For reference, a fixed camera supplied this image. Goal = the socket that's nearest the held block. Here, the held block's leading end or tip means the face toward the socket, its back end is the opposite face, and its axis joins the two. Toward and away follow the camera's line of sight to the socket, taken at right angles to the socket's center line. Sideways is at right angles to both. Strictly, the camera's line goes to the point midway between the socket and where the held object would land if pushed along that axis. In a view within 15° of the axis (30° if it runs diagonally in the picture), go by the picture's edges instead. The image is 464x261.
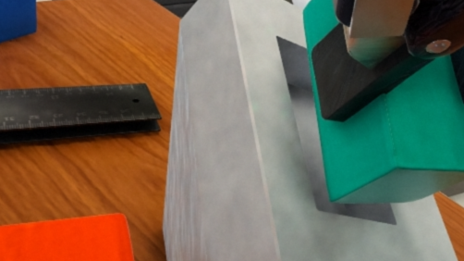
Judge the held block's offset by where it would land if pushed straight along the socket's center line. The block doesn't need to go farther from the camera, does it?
Yes, it does.

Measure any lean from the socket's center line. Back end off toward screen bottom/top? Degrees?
Toward screen bottom, 2.3°

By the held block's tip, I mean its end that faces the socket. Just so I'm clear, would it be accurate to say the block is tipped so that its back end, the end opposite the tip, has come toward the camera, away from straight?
Yes

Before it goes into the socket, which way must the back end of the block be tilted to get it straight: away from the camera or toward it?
The back end must be tilted 18.2° away from the camera.

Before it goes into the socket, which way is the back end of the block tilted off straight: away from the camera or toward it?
The back end is tilted 18.2° toward the camera.

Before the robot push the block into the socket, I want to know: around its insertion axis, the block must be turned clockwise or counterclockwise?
Clockwise

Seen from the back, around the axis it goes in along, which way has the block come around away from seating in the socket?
Counterclockwise
